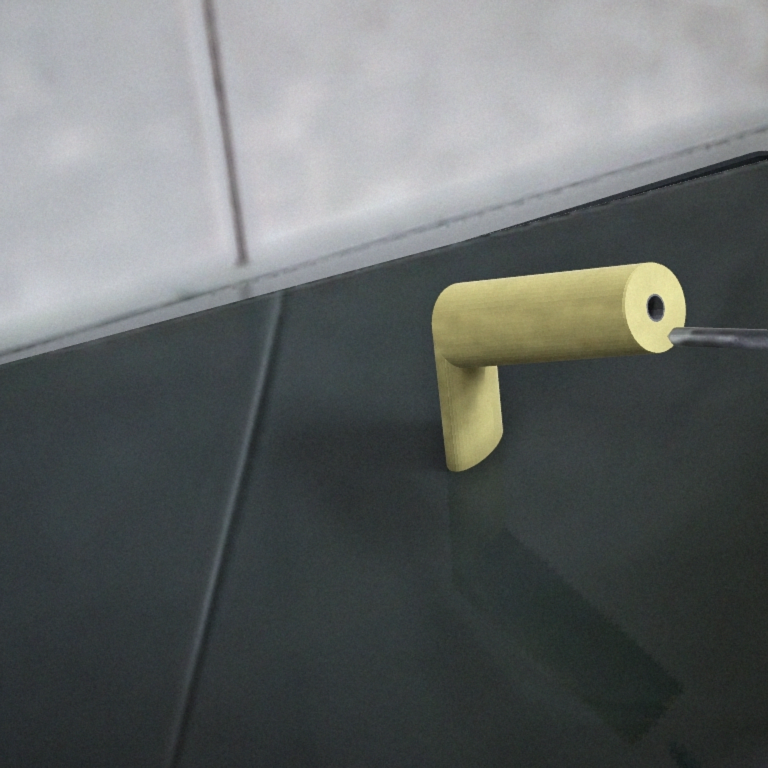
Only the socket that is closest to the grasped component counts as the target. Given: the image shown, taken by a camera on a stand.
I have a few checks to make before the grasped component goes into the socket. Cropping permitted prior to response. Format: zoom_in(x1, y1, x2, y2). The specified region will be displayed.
zoom_in(588, 230, 768, 410)
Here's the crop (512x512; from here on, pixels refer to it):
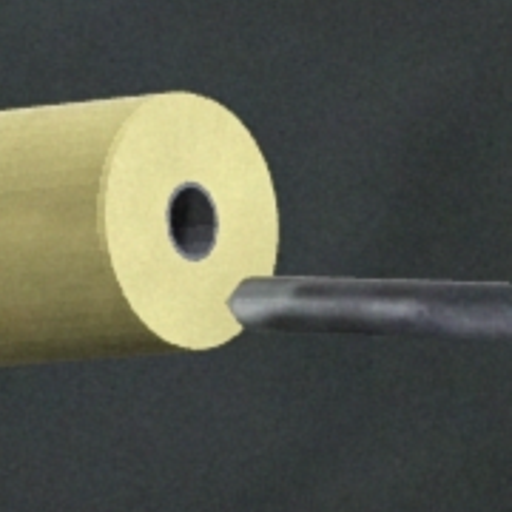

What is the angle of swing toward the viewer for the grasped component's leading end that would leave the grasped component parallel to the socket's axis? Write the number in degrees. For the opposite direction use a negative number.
9

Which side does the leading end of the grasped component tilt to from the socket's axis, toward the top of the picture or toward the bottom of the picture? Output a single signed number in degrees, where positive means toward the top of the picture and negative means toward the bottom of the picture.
4

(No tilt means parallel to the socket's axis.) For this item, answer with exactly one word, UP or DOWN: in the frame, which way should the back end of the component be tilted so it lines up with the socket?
UP

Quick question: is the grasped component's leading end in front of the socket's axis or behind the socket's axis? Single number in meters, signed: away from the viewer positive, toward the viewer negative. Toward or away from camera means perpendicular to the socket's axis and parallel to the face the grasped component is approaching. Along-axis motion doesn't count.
-0.0030

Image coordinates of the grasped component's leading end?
[224, 303]

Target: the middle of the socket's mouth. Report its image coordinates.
[192, 221]

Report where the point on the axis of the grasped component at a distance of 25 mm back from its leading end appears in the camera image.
[470, 307]

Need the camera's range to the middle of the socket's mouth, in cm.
56.5 cm

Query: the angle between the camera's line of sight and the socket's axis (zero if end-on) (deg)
48°

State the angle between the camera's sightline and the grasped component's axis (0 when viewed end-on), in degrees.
40°

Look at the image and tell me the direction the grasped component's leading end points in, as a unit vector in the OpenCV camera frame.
[-0.56, -0.02, 0.83]

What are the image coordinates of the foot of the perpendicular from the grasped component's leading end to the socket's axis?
[247, 216]

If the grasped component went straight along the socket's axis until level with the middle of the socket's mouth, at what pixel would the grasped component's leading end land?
[169, 307]
